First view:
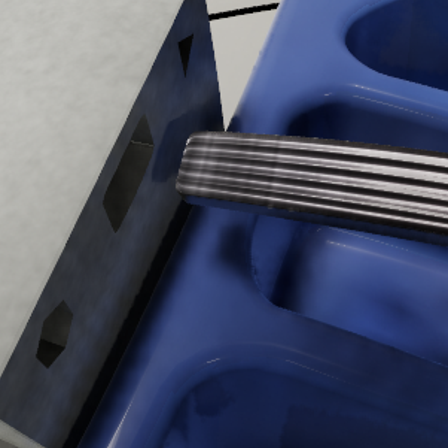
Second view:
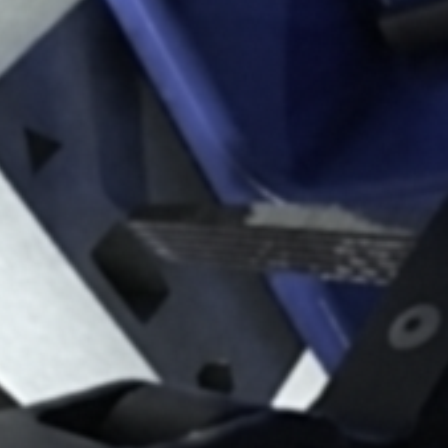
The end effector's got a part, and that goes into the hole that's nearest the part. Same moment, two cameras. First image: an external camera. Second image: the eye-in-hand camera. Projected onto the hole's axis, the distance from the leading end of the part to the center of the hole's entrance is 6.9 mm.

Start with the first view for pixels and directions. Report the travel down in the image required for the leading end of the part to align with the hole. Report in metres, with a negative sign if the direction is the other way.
0.0030
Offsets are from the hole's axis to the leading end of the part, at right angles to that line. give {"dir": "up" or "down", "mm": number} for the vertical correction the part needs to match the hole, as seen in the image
{"dir": "down", "mm": 3.0}
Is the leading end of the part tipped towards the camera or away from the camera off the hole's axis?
Away
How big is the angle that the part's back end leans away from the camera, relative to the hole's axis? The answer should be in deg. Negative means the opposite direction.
-8.5
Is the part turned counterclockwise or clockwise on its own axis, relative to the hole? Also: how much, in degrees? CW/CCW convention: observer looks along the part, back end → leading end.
10.4° counterclockwise
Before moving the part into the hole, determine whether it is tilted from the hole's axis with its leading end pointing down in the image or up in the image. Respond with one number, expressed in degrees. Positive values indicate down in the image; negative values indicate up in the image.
6.0
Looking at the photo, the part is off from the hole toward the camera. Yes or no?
No
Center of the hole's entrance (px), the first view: (130, 173)
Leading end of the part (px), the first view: (186, 166)
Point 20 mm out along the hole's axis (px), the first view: (252, 201)
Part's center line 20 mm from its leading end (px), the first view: (303, 179)
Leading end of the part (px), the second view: (149, 232)
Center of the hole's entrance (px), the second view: (131, 272)
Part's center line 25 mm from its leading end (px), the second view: (236, 238)
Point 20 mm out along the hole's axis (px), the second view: (209, 267)
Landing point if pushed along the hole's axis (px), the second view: (124, 234)
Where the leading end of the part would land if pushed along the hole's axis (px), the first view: (147, 158)
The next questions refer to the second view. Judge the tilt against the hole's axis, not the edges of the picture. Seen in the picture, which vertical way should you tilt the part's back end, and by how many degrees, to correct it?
Up, 6.1°
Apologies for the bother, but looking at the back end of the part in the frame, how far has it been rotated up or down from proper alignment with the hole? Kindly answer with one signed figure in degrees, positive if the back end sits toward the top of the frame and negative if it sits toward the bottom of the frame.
-6.1°
